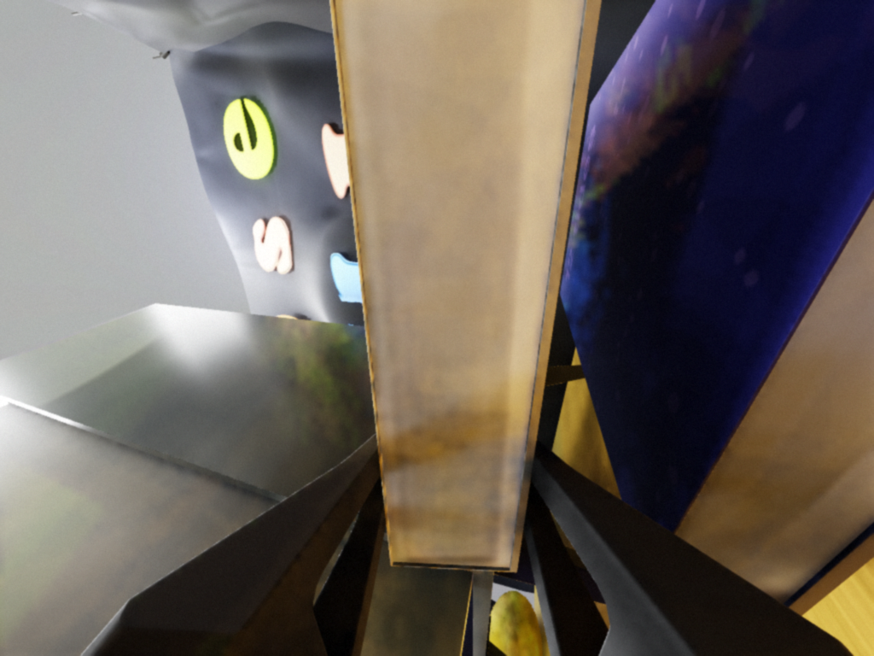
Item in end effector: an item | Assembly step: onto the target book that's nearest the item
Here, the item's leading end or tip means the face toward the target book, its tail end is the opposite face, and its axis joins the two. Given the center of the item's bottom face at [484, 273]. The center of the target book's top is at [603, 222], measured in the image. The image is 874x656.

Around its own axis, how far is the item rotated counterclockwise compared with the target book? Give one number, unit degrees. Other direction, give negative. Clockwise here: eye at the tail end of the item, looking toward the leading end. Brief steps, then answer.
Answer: Across its leading end, its midline runs from [479, 378] to [491, 131]
Matched to the target book, that would run from [478, 373] to [493, 126]
So it's rolled about 6° counterclockwise
Answer: 6

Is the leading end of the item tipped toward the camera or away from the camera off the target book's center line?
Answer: away
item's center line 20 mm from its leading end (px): [456, 274]
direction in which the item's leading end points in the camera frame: [1.00, 0.01, -0.05]
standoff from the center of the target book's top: 69.7 mm
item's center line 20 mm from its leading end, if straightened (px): [457, 273]
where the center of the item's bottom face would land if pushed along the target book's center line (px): [594, 277]
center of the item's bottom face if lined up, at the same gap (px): [487, 225]
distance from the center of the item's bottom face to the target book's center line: 32.6 mm
